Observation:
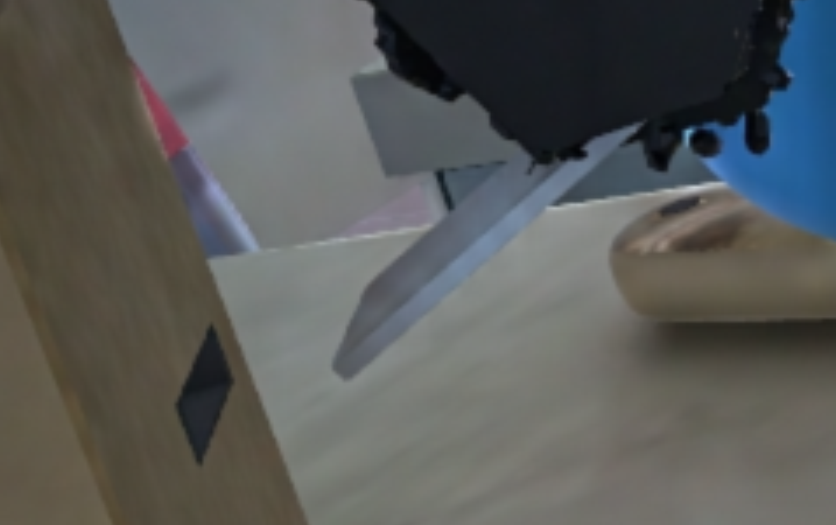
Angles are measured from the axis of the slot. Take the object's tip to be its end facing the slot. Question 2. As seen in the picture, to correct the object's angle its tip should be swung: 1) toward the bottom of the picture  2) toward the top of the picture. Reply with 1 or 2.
2

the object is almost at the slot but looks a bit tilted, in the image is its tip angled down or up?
its tip is angled down.

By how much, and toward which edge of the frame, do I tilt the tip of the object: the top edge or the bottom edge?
21° toward the top edge

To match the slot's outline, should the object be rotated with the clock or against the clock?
with

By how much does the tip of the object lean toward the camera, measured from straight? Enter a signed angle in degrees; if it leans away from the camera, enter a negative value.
-18°
